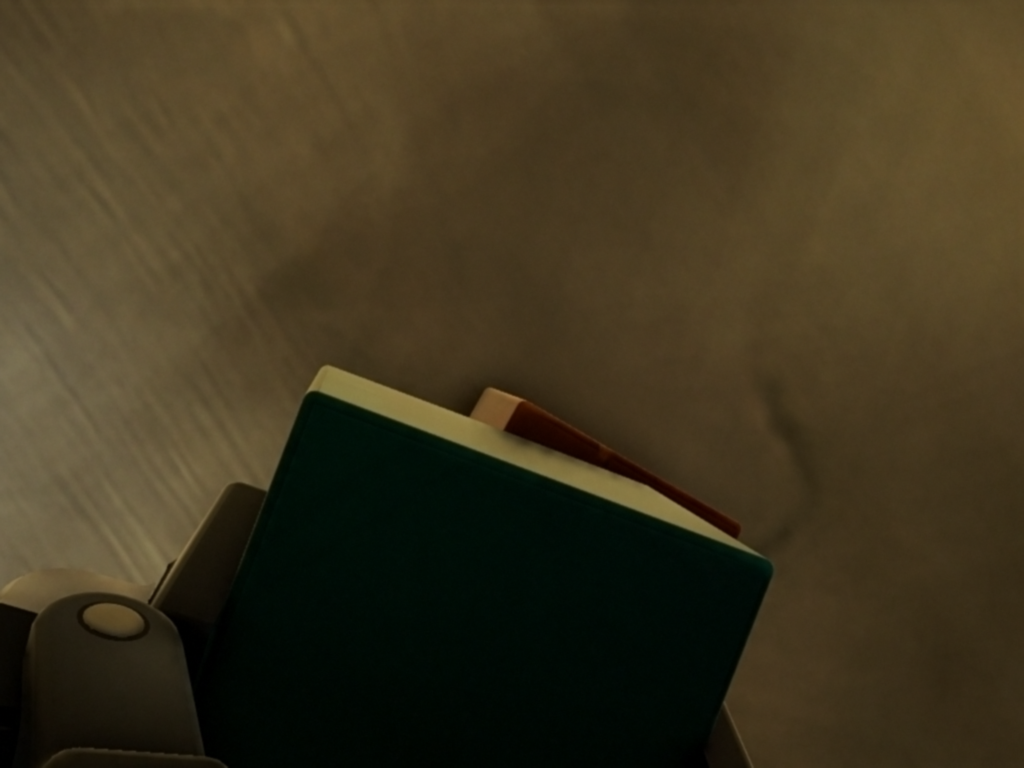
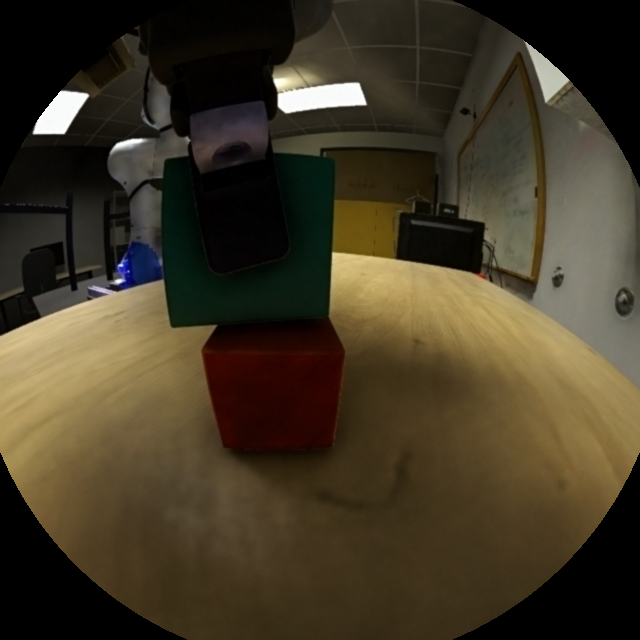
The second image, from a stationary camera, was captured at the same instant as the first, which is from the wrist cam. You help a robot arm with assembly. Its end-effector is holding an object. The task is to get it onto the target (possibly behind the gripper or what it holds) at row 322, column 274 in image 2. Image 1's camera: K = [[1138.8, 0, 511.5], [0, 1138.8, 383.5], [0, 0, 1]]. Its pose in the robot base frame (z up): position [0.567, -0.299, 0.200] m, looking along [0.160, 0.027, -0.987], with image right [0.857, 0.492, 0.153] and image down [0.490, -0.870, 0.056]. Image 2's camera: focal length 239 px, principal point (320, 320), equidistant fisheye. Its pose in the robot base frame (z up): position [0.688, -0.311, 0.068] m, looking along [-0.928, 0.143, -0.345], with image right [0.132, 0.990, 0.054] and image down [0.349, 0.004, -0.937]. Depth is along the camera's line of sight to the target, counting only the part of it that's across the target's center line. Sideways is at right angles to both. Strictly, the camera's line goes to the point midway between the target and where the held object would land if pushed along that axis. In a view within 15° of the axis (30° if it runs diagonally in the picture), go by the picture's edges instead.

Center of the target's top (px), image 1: (571, 580)
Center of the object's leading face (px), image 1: (427, 592)
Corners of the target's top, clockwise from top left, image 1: (522, 397), (749, 527), (619, 758), (386, 637)
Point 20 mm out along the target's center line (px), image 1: (604, 616)
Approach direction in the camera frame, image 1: [-0.15, -0.06, 0.99]
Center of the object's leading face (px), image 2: (249, 302)
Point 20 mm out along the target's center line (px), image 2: (275, 260)
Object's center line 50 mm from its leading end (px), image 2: (249, 174)
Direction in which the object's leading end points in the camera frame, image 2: [-0.03, 0.94, 0.33]
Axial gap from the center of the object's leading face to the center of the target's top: 2 mm
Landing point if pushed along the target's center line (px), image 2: (249, 306)
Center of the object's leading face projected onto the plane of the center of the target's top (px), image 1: (426, 590)
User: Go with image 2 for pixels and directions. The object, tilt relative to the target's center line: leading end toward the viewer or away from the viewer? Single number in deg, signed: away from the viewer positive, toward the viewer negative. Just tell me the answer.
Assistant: -1
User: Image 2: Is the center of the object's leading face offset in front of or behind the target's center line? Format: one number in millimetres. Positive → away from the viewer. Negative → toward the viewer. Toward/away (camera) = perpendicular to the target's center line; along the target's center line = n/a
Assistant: 19
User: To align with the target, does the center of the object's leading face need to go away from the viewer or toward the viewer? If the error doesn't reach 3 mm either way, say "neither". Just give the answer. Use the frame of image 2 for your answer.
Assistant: Toward
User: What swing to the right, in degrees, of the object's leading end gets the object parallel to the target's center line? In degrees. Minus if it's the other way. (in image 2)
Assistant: -1
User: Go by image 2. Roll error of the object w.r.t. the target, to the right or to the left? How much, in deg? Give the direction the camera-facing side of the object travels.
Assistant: Right, 9°
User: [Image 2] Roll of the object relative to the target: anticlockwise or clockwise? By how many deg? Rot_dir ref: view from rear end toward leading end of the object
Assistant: Anticlockwise, 9°
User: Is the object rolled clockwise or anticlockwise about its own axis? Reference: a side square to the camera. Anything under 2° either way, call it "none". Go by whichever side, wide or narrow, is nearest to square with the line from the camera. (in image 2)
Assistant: none
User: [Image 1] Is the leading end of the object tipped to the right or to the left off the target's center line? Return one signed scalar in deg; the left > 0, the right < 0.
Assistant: -2
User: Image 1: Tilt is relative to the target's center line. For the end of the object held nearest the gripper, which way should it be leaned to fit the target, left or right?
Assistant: right
